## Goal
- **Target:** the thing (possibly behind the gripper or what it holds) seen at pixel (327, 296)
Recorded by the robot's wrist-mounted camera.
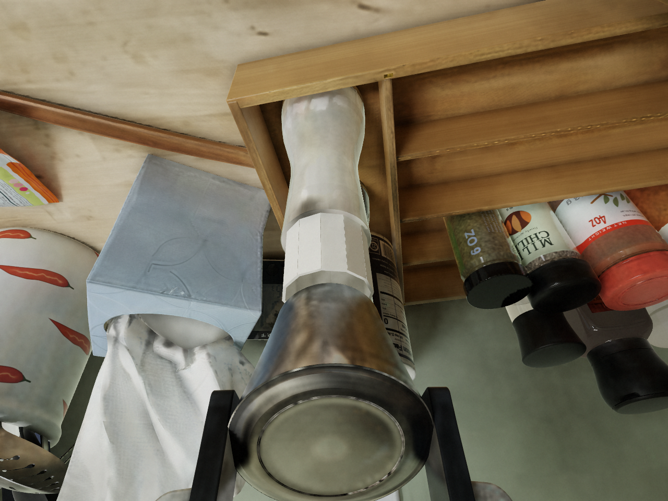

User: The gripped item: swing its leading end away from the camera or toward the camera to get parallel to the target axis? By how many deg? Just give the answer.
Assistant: Toward, 25°

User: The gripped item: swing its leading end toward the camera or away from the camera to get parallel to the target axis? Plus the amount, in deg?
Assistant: Toward, 25°

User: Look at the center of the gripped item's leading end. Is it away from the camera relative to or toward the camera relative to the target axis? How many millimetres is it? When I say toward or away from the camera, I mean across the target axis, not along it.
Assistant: Away, 8.1 mm

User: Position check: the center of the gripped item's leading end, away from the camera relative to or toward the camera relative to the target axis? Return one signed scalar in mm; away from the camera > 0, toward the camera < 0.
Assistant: +8.1
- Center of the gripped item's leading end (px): [328, 327]
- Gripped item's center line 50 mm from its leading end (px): [331, 419]
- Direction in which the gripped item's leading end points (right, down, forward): [-0.03, -0.42, 0.91]
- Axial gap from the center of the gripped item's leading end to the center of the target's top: 11.9 mm
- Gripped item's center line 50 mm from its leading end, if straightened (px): [332, 449]
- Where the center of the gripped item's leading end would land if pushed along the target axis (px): [328, 305]
